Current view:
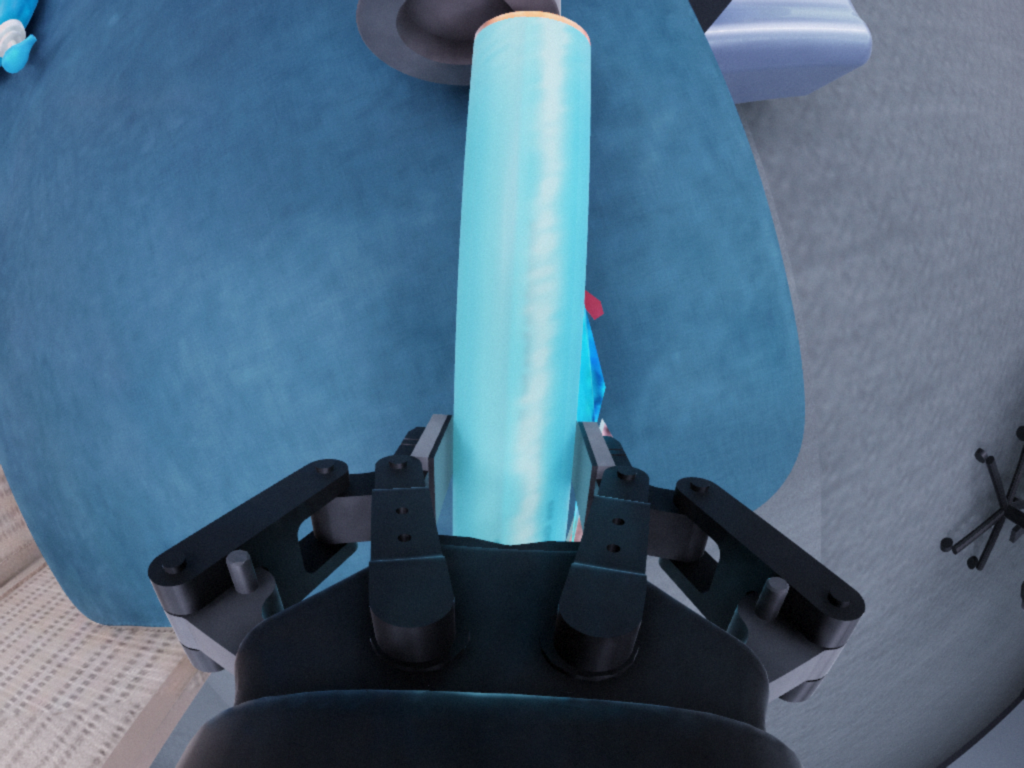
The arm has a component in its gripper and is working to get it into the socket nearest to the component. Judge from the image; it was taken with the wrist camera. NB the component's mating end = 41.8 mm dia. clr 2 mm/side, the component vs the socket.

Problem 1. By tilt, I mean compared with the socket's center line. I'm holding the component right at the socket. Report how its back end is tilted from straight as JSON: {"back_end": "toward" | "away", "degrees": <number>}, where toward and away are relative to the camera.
{"back_end": "away", "degrees": 11}
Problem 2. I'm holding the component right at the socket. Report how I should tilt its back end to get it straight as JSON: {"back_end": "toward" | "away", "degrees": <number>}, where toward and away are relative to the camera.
{"back_end": "toward", "degrees": 11}
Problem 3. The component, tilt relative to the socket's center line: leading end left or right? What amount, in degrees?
left, 2°
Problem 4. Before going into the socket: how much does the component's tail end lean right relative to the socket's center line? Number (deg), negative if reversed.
2
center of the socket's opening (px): [456, 27]
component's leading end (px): [532, 41]
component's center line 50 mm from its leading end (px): [526, 162]
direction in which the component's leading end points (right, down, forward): [0.05, -0.98, -0.17]
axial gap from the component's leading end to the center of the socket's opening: 6.8 mm
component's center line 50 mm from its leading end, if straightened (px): [526, 150]
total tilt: 12°
